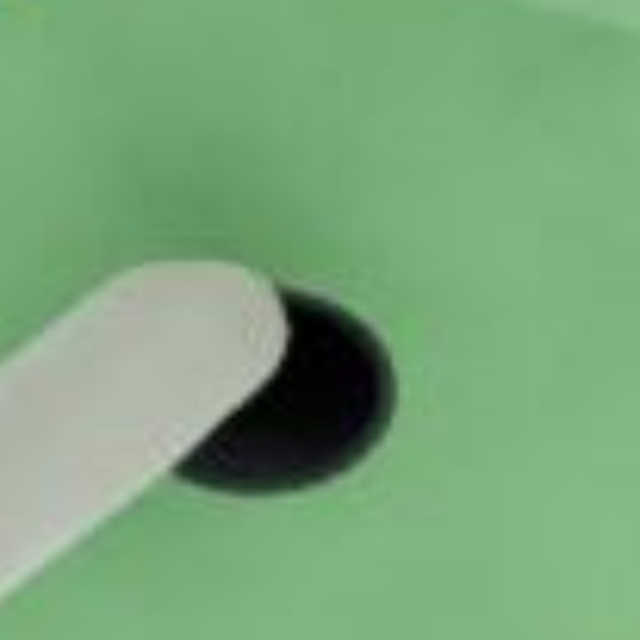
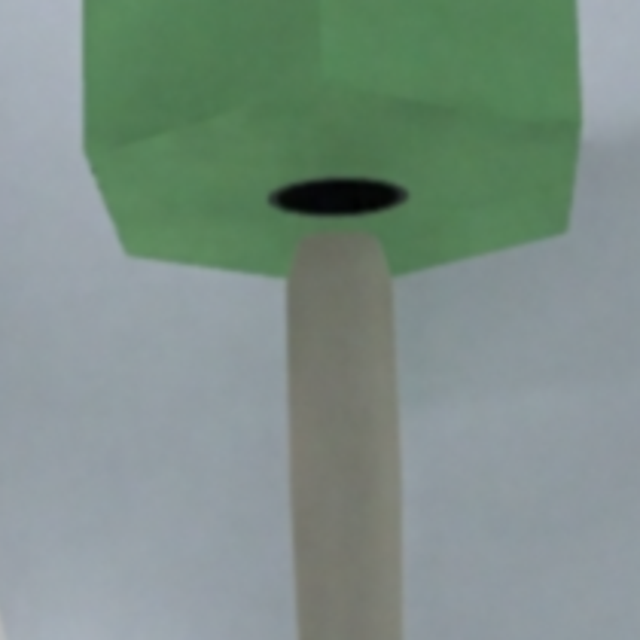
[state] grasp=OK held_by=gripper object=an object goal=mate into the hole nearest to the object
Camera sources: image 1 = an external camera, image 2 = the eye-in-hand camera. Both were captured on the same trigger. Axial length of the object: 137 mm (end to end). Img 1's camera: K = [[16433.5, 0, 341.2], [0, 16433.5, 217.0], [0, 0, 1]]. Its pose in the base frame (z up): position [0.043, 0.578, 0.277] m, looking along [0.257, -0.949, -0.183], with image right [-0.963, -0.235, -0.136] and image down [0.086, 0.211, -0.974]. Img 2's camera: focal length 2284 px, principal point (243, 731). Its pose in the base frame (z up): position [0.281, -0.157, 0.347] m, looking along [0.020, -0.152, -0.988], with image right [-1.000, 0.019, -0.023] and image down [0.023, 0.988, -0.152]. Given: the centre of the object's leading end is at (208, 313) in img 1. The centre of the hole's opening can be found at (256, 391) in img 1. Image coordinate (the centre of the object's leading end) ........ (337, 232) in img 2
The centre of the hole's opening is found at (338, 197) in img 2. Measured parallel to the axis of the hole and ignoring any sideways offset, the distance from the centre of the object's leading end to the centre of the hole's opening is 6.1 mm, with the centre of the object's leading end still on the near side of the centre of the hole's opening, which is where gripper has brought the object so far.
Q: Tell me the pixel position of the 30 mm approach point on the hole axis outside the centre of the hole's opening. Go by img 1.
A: (117, 519)
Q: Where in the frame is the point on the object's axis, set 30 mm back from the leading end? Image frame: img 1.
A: (68, 433)
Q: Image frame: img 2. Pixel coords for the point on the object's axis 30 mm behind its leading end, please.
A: (346, 504)
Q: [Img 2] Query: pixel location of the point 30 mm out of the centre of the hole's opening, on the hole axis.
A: (345, 463)
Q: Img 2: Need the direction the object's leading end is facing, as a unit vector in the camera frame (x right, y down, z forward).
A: [-0.02, -0.99, 0.16]
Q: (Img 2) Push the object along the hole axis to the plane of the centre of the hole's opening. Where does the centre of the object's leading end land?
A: (336, 177)
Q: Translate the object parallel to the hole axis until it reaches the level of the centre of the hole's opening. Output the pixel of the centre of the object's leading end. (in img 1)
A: (236, 288)
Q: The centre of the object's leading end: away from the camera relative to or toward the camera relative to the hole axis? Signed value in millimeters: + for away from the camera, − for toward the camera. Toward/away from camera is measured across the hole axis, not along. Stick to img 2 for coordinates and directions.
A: -6
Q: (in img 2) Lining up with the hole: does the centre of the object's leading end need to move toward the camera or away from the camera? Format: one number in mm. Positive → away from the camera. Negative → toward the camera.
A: 6
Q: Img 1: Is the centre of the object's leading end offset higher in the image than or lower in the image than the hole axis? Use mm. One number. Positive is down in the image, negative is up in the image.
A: -6
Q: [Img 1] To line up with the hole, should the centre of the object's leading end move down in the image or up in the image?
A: Down
